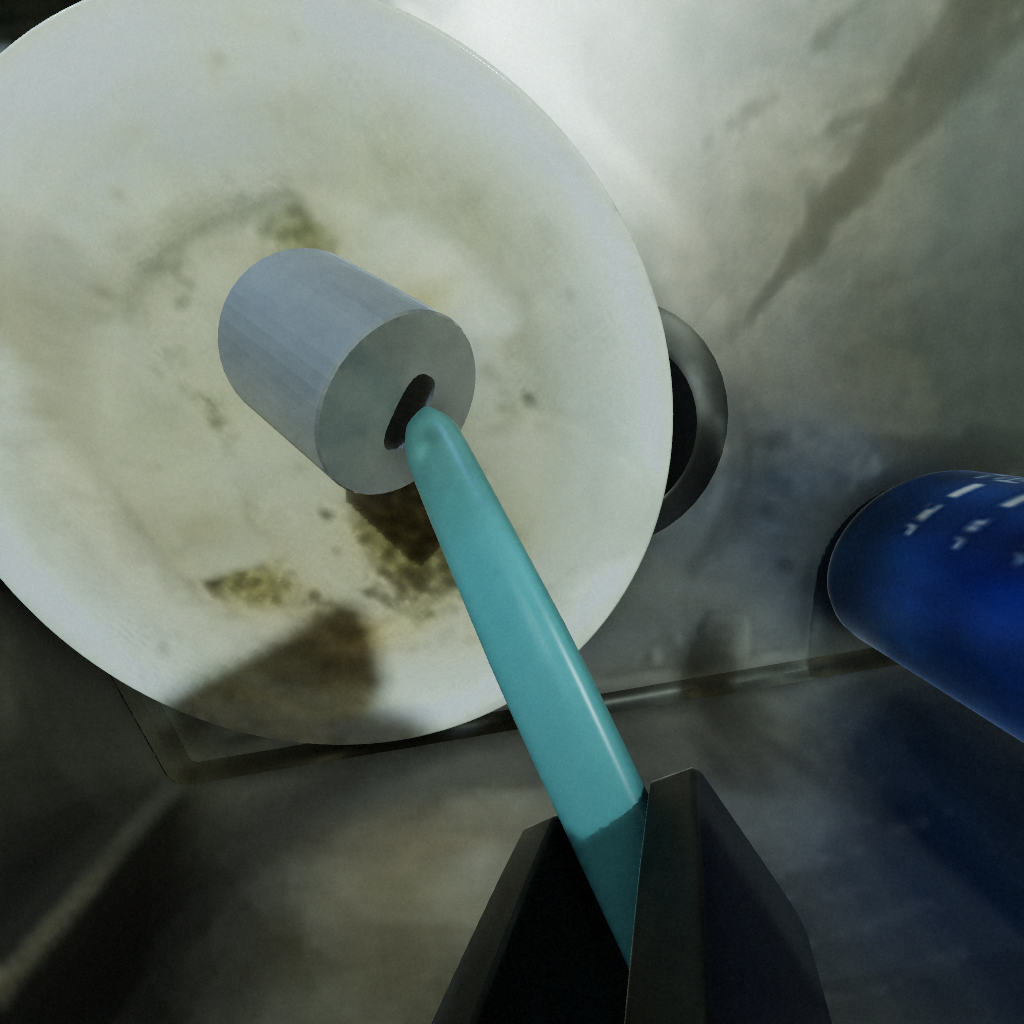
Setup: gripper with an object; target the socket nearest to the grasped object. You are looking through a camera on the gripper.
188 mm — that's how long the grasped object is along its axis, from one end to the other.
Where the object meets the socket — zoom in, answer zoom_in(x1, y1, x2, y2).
zoom_in(320, 240, 750, 670)
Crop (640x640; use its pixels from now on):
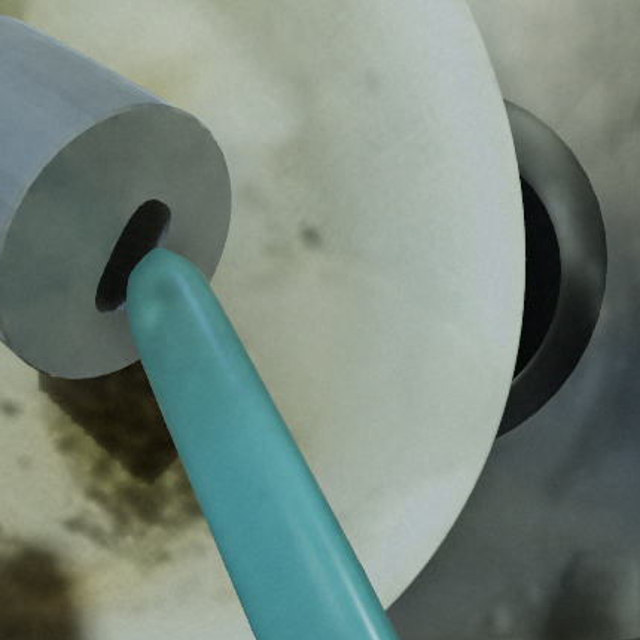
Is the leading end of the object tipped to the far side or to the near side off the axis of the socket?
Far side
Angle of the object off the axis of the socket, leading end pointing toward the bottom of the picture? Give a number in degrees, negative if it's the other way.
-23
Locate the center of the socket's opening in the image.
[133, 259]
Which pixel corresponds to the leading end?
[147, 262]
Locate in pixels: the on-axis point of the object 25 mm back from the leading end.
[206, 388]
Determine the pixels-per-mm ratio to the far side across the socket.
4.2
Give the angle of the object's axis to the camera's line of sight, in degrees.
48
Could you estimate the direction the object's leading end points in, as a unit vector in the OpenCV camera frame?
[-0.43, -0.81, 0.40]
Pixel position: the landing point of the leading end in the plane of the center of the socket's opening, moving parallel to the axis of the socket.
[136, 255]
